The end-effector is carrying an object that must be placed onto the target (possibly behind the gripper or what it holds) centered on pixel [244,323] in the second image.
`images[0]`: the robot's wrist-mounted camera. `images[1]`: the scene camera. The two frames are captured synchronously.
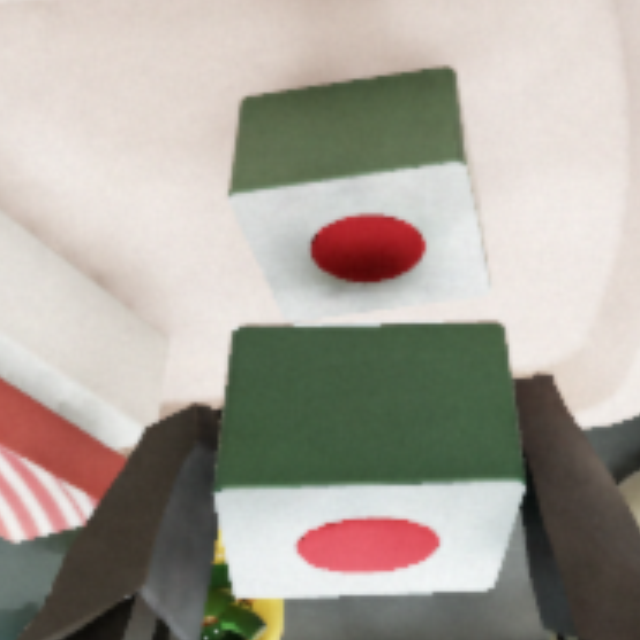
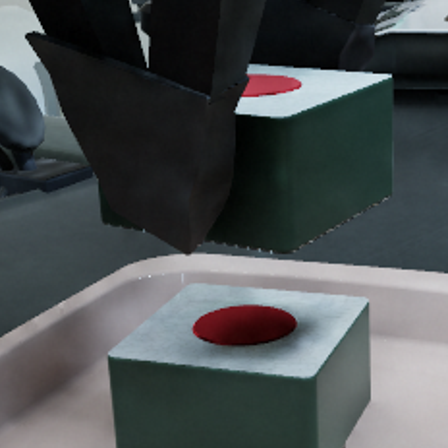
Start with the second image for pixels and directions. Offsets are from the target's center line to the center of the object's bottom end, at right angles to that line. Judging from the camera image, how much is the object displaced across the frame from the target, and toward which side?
2.2 mm toward the right
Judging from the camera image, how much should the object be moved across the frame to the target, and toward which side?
2.2 mm toward the left
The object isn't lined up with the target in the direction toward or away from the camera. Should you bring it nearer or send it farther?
Farther
